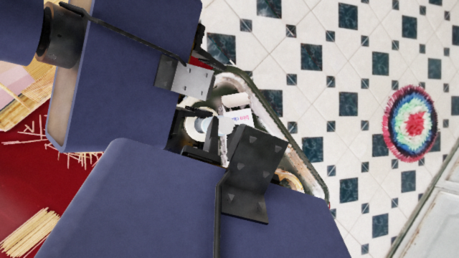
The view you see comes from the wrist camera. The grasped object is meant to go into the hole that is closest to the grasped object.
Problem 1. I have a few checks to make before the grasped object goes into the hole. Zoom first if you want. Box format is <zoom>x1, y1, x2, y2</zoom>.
<zoom>160, 70, 260, 170</zoom>
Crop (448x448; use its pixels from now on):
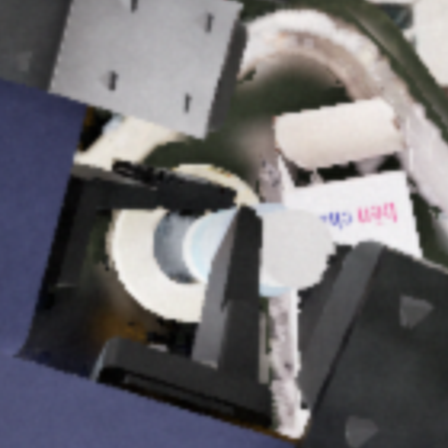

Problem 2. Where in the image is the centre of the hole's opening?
(195, 242)

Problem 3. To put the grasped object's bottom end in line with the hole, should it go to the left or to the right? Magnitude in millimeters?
4.6 mm left

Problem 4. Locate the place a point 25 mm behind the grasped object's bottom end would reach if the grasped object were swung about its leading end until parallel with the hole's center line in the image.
(235, 250)

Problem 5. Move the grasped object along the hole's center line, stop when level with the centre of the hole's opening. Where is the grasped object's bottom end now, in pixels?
(210, 249)

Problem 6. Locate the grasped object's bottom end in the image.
(217, 249)

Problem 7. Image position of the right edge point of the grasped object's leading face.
(252, 249)

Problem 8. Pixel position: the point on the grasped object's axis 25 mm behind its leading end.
(235, 249)
